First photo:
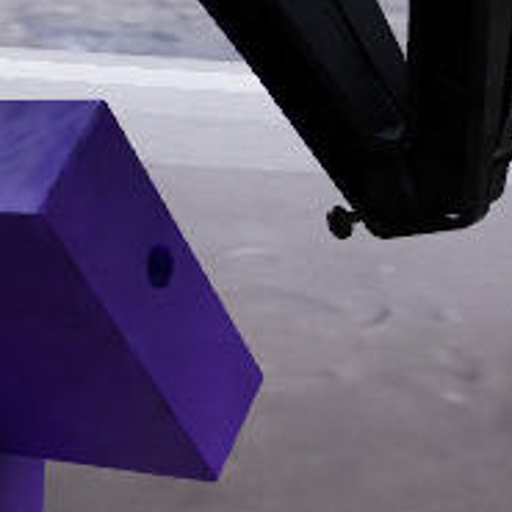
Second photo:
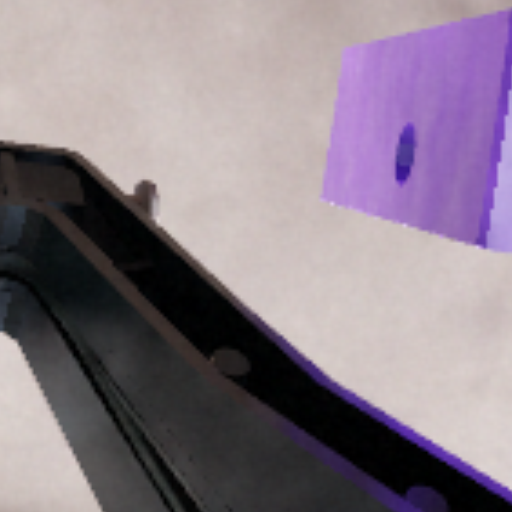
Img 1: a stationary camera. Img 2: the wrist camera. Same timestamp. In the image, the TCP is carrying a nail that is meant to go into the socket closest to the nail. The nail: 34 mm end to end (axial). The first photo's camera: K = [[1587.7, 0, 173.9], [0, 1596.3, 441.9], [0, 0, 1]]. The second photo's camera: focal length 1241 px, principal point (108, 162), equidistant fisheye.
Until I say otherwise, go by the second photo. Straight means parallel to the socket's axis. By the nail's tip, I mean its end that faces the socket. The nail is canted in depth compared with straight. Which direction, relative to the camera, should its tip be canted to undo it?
Toward the camera
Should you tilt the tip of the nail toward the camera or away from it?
toward
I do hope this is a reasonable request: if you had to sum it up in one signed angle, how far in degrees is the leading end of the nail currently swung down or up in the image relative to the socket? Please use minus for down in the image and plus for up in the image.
+8°
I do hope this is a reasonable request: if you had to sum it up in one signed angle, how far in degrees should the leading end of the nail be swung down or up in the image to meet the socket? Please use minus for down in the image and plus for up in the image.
-8°
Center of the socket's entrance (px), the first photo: (160, 265)
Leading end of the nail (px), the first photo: (337, 223)
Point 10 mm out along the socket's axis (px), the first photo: (228, 269)
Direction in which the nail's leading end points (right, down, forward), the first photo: [-0.69, 0.21, 0.70]
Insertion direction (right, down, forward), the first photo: [-0.84, -0.10, 0.54]
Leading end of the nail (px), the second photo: (149, 203)
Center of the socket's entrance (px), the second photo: (405, 154)
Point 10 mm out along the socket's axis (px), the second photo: (298, 136)
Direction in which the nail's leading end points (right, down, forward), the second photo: [0.92, 0.00, 0.39]
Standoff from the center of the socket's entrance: 22.2 mm
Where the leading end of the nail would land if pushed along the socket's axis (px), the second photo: (391, 239)
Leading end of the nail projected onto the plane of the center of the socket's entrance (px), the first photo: (183, 218)
